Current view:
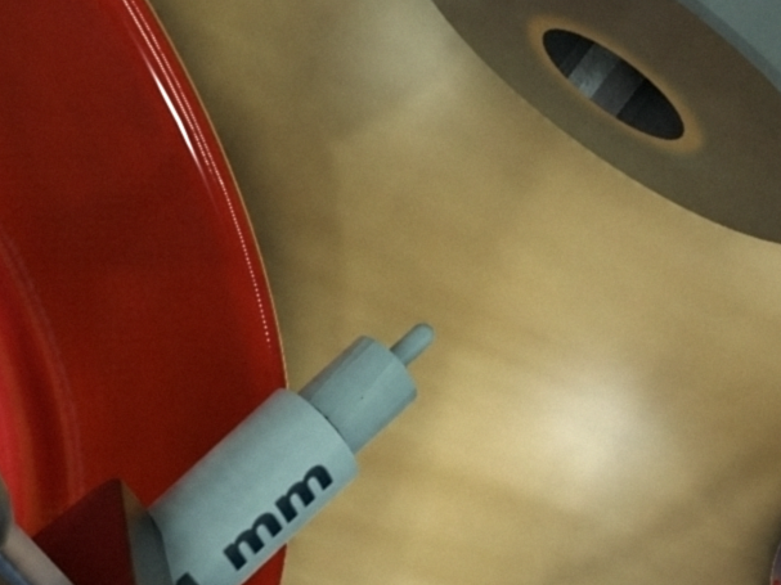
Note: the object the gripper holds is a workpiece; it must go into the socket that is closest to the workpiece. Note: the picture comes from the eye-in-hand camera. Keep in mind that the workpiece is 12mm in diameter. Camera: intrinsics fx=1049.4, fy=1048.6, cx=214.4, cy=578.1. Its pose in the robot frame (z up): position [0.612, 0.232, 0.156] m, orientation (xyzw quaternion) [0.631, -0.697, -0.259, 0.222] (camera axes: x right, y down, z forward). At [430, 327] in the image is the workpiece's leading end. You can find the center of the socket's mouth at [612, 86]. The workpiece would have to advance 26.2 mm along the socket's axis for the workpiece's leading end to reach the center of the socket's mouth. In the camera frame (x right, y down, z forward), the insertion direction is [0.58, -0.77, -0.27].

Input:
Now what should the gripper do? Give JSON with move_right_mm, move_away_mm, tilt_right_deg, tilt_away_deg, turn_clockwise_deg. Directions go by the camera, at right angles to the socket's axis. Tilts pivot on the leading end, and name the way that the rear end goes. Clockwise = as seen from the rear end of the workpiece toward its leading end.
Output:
{"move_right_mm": -0.2, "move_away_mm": -5.8, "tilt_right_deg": 9, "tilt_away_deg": 23, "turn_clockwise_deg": 0}

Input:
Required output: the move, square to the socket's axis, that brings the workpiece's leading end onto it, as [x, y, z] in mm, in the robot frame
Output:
[2.8, 0.8, 4.9]

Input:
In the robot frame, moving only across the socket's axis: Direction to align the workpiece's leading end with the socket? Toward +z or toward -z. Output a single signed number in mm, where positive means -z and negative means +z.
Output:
-4.9

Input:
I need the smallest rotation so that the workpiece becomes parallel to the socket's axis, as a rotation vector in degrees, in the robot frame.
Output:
[-7, -16, 17]

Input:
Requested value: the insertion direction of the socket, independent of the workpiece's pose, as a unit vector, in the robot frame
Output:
[0.70, -0.65, -0.29]
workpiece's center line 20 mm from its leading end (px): [292, 455]
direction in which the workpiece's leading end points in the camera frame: [0.73, -0.68, 0.11]
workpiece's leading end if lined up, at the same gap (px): [430, 324]
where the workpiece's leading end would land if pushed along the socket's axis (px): [602, 101]
